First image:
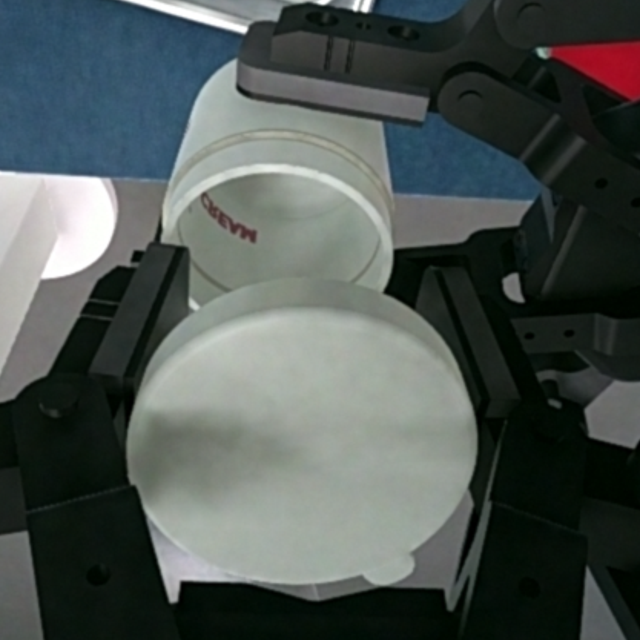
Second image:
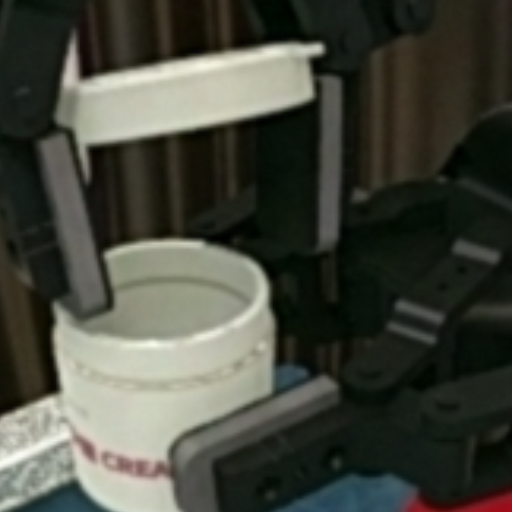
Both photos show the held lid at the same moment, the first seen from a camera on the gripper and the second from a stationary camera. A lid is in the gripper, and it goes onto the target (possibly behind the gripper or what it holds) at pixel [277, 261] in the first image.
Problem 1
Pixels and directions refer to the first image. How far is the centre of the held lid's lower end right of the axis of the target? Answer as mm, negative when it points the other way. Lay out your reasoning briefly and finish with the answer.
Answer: Leading end at (304, 421), target at (277, 261)
Gap along the axis ≈ 36.2 mm
Pushed straight on, it lands at (309, 273)
Its miss has a component of 32.1 px right
Scale that way ≈ 5.08 px/mm
Offset = 32.1 / 5.08 = 6.3 mm
Answer: 6.3
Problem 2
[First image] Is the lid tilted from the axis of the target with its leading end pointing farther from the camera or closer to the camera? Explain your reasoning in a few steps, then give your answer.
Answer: Leading end at (304, 421)
10 mm back along its center line: (305, 462)
If it were straight, that would be at (302, 473)
The difference has a component of 9.7 px closer to the camera
At about 3.76 px/mm, that's 9.7 / 3.76 = 2.6 mm
Its back end leans asin(2.6 / 10) = 15° that way, so its leading end points farther from the camera
Answer: Farther
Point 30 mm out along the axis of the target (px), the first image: (268, 379)
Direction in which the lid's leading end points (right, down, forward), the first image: [-0.07, -0.46, 0.89]
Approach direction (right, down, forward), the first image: [-0.02, -0.67, 0.74]
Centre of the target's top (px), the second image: (160, 287)
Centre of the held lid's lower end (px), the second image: (179, 118)
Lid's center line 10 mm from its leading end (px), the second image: (169, 68)
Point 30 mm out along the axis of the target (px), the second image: (148, 152)
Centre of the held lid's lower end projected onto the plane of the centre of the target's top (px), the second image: (192, 282)
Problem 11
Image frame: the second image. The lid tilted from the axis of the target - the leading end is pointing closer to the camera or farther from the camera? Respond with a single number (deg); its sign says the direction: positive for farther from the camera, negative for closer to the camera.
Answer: -14
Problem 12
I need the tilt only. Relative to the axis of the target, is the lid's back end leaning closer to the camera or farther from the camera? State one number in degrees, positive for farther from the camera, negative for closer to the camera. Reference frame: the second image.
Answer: 14
